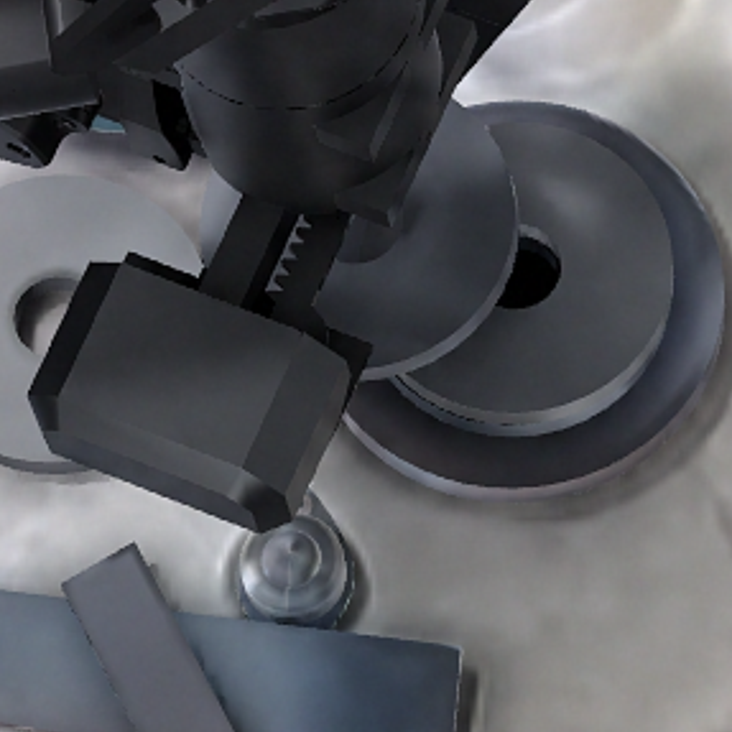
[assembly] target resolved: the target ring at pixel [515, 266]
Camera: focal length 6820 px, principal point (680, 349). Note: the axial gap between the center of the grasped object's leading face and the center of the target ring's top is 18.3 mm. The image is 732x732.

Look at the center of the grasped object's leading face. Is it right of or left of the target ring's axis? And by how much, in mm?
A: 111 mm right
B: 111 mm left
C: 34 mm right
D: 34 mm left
D
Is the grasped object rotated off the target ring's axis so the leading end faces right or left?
Right
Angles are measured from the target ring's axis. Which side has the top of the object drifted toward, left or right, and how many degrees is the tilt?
Left, 5°
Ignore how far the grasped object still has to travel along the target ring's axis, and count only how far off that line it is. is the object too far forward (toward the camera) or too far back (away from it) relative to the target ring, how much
too far back, 7 mm
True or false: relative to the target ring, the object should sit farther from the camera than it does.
False
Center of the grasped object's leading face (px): (361, 232)
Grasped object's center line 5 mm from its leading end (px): (358, 224)
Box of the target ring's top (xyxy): [359, 121, 671, 414]
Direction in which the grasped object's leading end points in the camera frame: [0.11, 0.35, 0.93]
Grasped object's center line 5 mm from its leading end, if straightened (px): (360, 224)
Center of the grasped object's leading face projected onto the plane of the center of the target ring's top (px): (367, 261)
